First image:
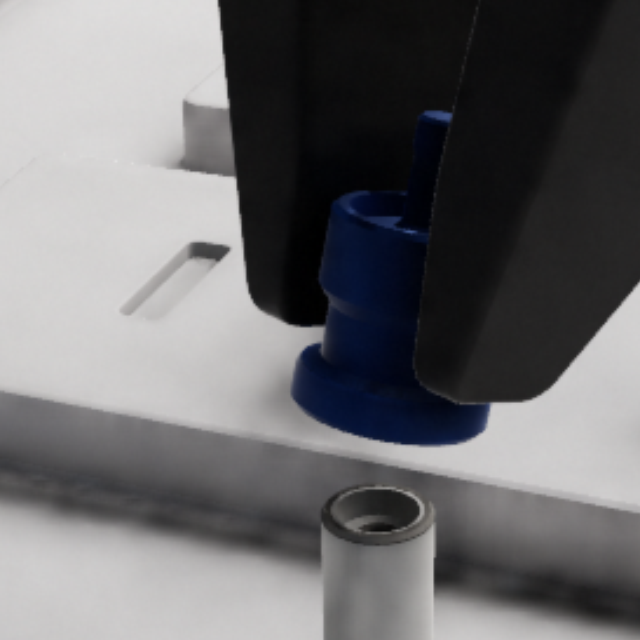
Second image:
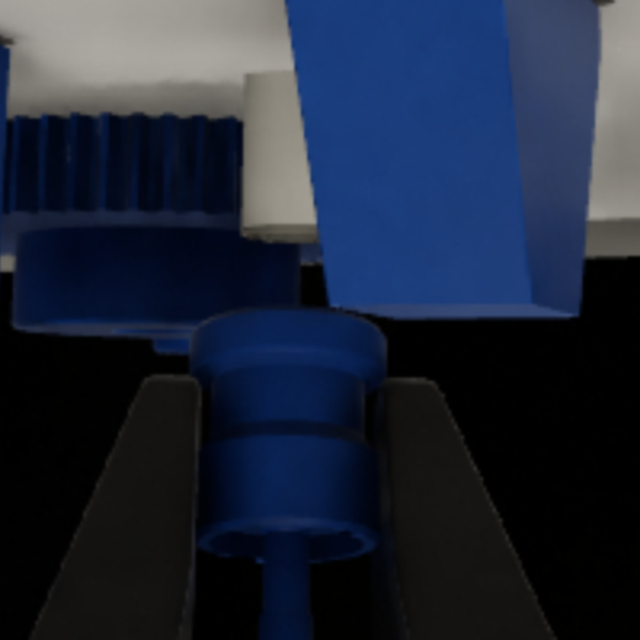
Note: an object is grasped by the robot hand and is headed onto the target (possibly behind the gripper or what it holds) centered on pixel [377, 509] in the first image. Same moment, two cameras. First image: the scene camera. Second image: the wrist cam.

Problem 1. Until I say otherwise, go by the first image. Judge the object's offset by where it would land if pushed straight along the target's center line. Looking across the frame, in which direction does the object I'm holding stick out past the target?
To the right.
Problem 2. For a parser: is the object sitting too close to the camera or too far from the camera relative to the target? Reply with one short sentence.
It is too far from the camera.
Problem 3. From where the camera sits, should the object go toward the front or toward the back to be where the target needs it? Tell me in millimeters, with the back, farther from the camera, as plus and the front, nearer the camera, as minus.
-1 mm
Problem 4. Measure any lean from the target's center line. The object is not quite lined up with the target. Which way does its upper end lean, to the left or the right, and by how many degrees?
To the right, 11°
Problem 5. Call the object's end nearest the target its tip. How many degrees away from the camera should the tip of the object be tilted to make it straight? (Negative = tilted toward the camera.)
11°
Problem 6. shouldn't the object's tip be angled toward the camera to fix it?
no
